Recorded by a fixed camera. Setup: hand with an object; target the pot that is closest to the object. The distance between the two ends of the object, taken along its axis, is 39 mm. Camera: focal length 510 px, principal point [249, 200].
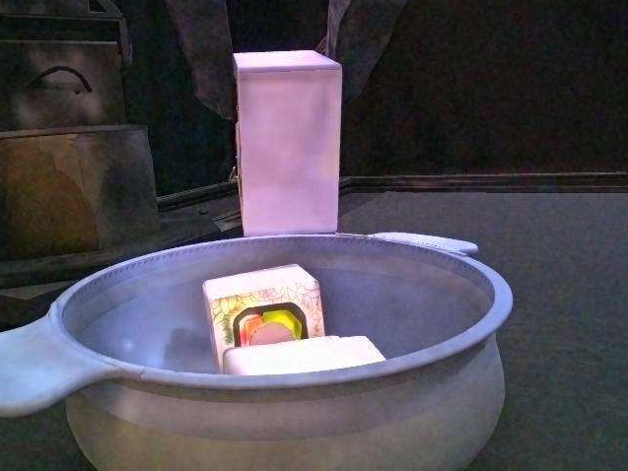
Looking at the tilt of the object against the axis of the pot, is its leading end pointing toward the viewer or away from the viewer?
Away
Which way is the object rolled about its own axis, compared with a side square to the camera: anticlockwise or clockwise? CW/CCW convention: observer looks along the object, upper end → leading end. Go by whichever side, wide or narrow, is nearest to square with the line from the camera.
Anticlockwise
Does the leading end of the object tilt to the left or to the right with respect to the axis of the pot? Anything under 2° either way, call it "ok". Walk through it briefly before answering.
Leading end at [281, 207]
30 mm back along its center line: [280, 95]
If it were straight, that would be at [273, 93]
The difference has a component of 6.3 px to the right
At about 3.97 px/mm, that's 6.3 / 3.97 = 1.6 mm
Its upper end leans asin(1.6 / 30) = 3° that way, so its leading end points to the left
Answer: Left
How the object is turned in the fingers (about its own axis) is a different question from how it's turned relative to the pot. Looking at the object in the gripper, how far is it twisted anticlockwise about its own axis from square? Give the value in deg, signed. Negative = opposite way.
-1
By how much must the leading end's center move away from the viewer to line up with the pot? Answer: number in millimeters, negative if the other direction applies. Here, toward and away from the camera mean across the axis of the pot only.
+5.5
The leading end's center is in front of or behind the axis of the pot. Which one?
In front
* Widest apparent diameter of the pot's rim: 430 px
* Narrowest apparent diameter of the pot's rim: 137 px
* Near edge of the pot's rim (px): [276, 377]
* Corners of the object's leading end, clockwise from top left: [238, 186], [310, 183], [337, 234], [244, 239]
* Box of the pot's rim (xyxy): [63, 236, 493, 375]
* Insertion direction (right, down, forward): [0.08, 0.99, 0.14]
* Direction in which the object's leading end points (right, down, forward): [0.03, 0.93, 0.36]
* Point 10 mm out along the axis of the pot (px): [270, 246]
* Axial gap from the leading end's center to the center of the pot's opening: 21.5 mm
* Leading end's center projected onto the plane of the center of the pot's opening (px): [287, 285]
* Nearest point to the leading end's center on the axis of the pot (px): [267, 205]
